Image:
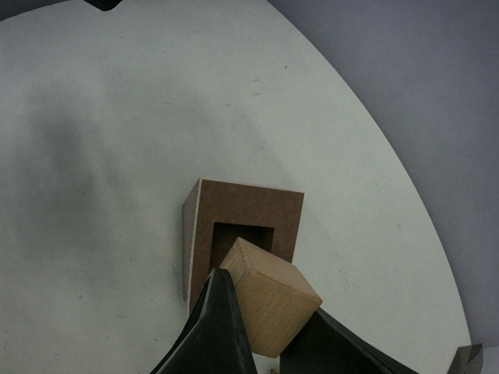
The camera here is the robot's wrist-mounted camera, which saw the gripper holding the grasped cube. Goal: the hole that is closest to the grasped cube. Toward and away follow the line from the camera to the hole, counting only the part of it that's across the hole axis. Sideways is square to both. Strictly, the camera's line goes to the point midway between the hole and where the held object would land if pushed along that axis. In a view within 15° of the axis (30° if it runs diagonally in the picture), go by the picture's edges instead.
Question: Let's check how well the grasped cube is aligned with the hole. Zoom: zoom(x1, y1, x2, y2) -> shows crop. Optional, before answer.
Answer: zoom(130, 170, 320, 360)
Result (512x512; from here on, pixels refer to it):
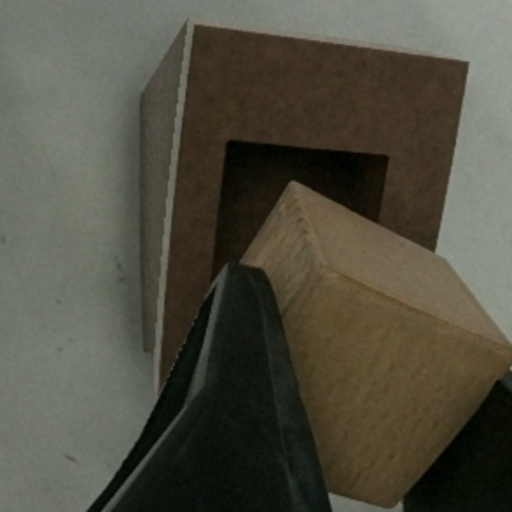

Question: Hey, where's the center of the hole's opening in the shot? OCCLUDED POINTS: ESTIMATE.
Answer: (299, 226)

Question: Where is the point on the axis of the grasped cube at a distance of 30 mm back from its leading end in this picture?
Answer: (360, 408)

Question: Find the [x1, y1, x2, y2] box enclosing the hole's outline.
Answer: [208, 139, 389, 301]

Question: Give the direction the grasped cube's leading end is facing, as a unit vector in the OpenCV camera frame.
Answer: [-0.15, -0.12, 0.98]

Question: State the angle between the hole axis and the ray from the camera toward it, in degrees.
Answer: 24°

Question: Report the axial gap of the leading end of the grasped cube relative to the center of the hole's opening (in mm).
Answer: 22.9 mm

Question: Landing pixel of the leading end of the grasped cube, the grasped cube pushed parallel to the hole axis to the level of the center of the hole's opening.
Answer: (296, 244)

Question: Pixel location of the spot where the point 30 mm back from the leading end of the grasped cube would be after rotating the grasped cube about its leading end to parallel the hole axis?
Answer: (382, 398)

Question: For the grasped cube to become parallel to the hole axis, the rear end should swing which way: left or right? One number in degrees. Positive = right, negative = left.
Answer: 6

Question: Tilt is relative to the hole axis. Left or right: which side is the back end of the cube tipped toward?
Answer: Left

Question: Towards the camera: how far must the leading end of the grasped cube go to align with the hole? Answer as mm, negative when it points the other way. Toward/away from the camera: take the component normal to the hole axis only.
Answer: 2.9

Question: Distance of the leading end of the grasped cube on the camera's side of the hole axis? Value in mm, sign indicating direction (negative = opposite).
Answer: -2.9

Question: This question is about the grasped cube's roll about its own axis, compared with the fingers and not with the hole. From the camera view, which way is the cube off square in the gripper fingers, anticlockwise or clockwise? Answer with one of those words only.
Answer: clockwise

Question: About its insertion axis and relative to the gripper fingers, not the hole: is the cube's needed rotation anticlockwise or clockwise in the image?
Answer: anticlockwise

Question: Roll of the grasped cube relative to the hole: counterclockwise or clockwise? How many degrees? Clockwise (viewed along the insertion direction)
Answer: Clockwise, 23°
